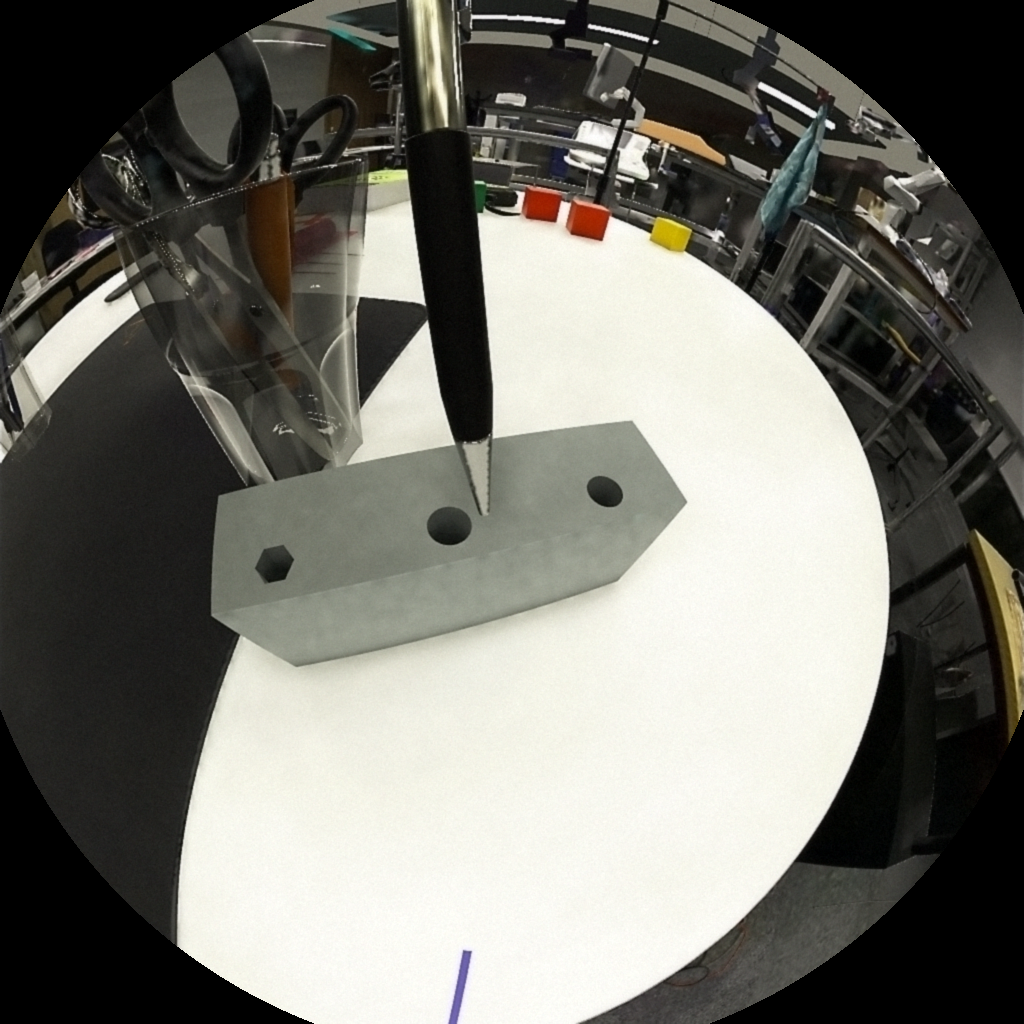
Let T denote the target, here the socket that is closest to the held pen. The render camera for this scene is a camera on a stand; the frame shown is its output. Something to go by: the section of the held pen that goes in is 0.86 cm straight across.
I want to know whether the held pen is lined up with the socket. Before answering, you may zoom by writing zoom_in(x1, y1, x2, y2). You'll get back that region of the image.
zoom_in(380, 400, 590, 610)
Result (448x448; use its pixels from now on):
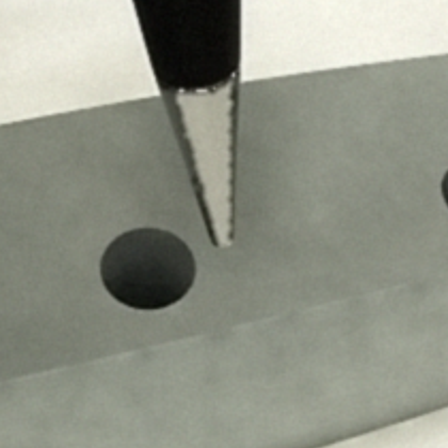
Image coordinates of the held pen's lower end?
x=222, y=240
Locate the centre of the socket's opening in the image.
x=147, y=267
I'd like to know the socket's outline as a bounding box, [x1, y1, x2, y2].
[100, 227, 195, 309]
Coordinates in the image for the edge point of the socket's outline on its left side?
x=100, y=263
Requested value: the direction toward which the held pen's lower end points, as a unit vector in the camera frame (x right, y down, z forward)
[0.06, 0.71, 0.70]
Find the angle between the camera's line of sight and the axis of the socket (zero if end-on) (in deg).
31 deg
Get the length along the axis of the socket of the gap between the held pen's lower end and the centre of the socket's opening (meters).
0.0065 m
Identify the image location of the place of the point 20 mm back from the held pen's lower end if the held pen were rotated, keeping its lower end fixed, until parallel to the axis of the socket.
x=245, y=99
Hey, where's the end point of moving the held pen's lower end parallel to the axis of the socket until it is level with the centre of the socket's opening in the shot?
x=217, y=275
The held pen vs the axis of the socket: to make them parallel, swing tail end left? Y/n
no
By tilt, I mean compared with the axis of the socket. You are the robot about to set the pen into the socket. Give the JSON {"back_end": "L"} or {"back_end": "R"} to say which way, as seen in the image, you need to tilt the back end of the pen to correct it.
{"back_end": "R"}
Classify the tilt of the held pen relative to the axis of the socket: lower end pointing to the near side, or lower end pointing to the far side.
near side
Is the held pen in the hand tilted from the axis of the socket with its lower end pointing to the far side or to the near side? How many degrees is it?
near side, 12 deg
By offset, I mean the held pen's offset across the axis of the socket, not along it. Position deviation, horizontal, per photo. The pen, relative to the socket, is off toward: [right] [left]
Right
